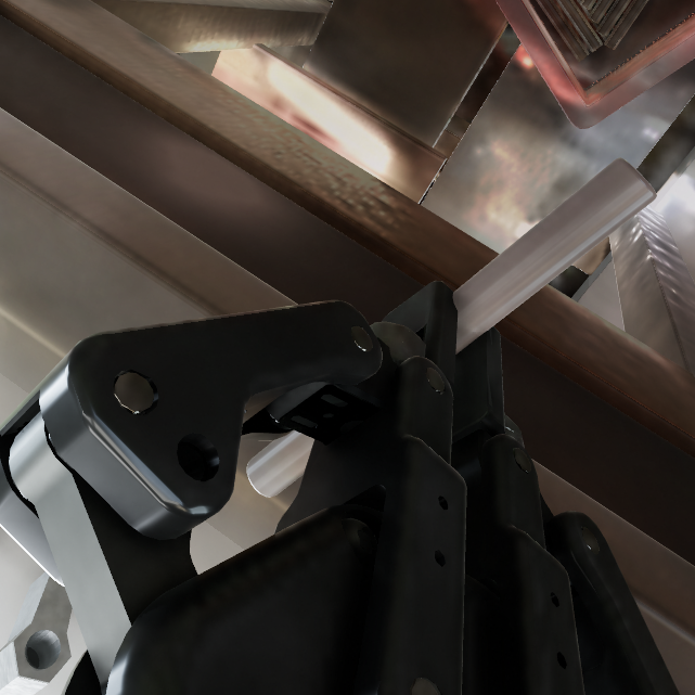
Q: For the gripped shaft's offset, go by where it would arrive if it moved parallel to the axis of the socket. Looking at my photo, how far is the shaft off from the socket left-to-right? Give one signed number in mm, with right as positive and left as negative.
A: +5.0 mm

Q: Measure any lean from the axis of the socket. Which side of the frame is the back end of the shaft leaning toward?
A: Right

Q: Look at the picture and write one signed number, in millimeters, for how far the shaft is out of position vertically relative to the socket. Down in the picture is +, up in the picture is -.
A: -6.2 mm

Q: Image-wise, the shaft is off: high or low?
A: High

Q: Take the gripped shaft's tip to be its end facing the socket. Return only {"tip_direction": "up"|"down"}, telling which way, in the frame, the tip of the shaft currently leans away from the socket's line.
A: {"tip_direction": "down"}

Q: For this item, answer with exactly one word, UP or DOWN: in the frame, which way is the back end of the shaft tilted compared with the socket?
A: UP
